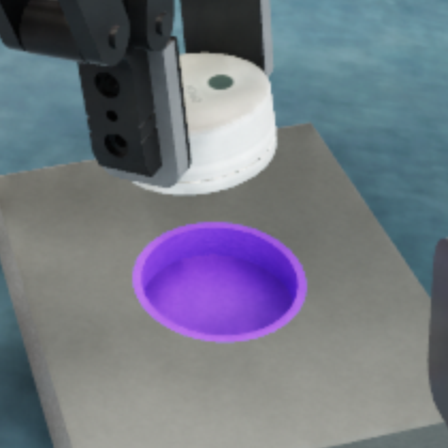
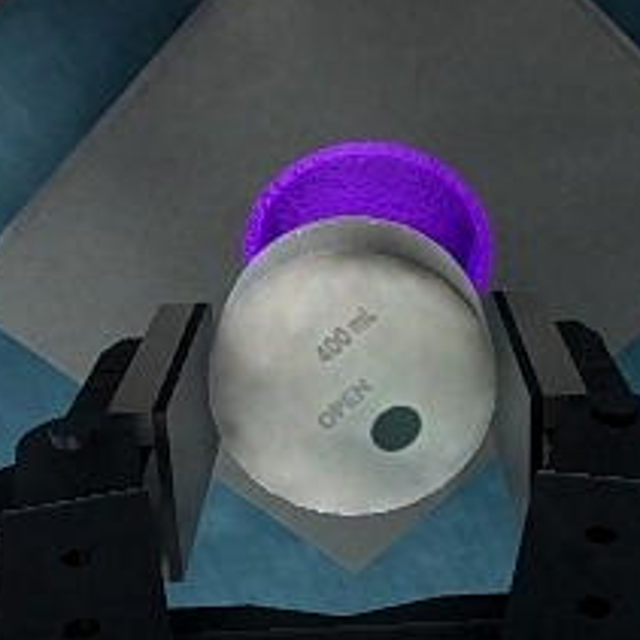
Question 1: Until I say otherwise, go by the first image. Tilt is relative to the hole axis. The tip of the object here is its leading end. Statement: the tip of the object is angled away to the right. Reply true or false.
true

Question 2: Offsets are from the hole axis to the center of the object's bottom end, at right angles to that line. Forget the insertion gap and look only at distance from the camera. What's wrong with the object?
Too far from the camera.

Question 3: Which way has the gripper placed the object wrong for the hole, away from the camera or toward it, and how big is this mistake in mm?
Away from the camera, 1.3 mm.

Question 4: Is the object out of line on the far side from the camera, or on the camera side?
On the far side from the camera, 1.3 mm.

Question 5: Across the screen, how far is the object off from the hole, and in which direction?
7.8 mm to the left

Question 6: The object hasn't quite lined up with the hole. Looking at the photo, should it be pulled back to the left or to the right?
It should be pulled back to the right.

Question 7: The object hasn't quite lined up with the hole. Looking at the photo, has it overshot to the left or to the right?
It has overshot to the left.

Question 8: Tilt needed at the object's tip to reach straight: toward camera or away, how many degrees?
Away, 5°

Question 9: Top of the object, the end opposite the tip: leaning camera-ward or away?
Away
